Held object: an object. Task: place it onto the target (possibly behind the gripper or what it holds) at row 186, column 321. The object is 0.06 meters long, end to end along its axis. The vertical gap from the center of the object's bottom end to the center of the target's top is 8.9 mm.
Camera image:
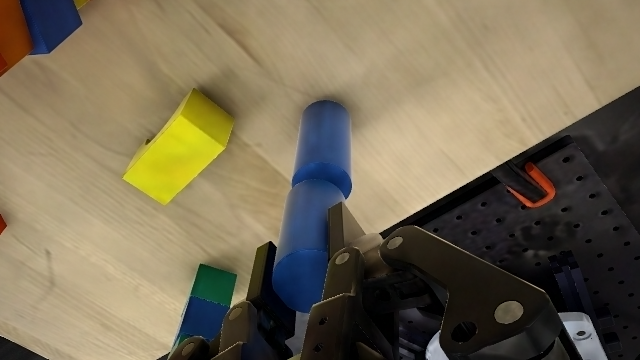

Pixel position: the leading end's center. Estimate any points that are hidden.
[315, 206]
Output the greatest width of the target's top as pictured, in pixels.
61 px
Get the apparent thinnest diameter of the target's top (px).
47 px
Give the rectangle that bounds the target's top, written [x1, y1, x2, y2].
[291, 162, 352, 209]
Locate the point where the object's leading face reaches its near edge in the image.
[317, 178]
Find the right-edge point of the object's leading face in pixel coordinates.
[346, 208]
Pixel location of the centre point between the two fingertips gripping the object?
[313, 242]
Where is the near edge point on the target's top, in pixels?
[323, 162]
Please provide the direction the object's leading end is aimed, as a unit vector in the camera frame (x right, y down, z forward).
[0.02, -0.42, 0.91]
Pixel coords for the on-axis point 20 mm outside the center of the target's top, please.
[319, 214]
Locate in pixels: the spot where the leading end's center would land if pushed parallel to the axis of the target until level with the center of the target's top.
[316, 194]
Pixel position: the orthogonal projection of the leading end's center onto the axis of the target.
[320, 198]
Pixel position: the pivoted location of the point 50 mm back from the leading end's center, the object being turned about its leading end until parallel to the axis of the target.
[309, 290]
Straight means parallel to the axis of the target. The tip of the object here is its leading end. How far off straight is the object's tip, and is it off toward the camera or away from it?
14°, away from the camera
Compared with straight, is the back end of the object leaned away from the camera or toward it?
Toward the camera
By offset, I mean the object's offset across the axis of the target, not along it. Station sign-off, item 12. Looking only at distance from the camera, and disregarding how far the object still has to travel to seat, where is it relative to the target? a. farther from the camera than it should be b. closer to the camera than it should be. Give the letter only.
a
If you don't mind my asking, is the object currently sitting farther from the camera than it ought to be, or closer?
farther
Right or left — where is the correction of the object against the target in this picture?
Right
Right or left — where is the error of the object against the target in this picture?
Left
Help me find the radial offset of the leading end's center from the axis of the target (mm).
5.7 mm
